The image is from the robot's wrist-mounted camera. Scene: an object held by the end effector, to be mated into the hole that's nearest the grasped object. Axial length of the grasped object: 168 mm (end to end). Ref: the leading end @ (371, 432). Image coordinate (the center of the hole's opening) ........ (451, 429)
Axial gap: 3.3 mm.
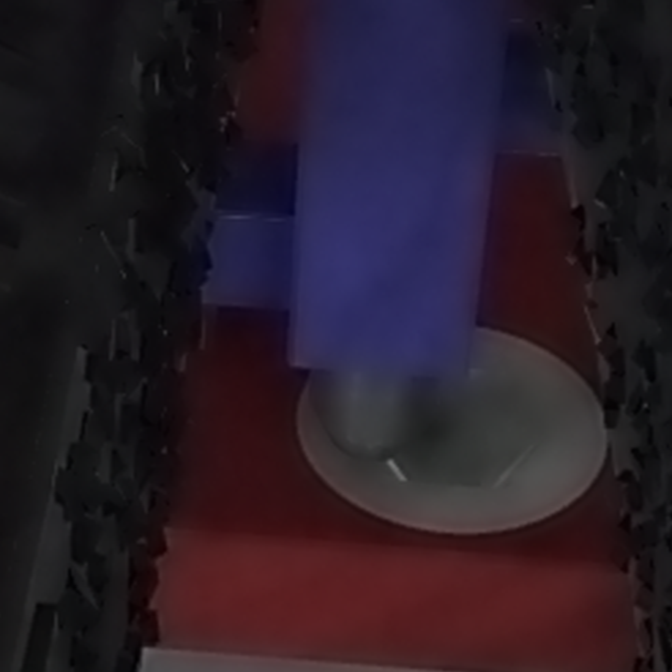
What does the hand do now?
Tilt the object's rear end 5.4° away from the viewer, pivoting on its leading end. Move the object 3.8 mm to the right and 4.4 mm away from the viewer. Then push it straight in.
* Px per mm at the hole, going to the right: 20.8
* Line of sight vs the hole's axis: 47.9°
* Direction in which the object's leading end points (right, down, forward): [-0.06, 0.68, 0.73]
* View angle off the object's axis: 42.3°
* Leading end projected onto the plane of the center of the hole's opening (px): (366, 484)
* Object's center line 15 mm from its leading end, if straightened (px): (392, 178)
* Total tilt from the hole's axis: 5.4°
